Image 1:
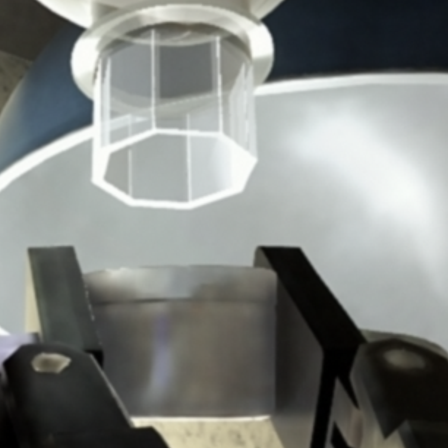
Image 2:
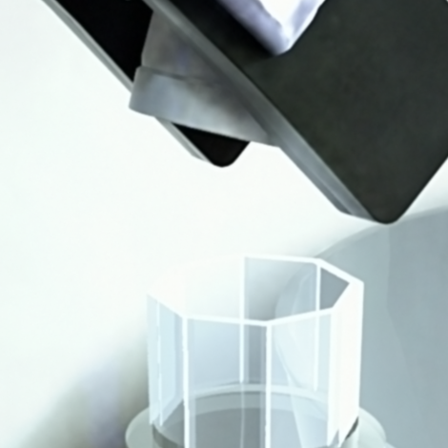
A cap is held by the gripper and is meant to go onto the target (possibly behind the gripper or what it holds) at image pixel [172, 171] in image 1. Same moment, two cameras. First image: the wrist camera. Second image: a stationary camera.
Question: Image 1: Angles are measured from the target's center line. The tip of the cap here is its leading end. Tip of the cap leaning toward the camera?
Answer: Yes

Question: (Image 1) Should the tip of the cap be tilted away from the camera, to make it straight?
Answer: Yes

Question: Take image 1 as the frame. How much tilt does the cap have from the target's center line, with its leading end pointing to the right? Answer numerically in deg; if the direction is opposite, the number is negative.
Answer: -0.4

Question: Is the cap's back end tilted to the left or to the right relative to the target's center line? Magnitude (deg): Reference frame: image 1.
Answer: Right, 0.4 degrees

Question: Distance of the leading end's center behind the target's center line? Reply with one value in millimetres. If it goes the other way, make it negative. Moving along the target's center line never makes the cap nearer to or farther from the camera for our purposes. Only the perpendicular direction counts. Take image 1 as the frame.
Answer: 0.1
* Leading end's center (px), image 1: (171, 276)
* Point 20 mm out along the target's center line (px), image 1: (174, 287)
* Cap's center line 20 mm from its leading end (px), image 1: (174, 408)
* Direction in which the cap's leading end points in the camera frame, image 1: [-0.01, -1.00, 0.08]
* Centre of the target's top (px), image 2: (255, 286)
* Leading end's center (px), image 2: (259, 138)
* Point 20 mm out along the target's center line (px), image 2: (257, 122)
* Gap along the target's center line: 18.2 mm
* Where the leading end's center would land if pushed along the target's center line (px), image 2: (257, 287)
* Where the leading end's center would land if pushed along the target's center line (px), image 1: (170, 171)
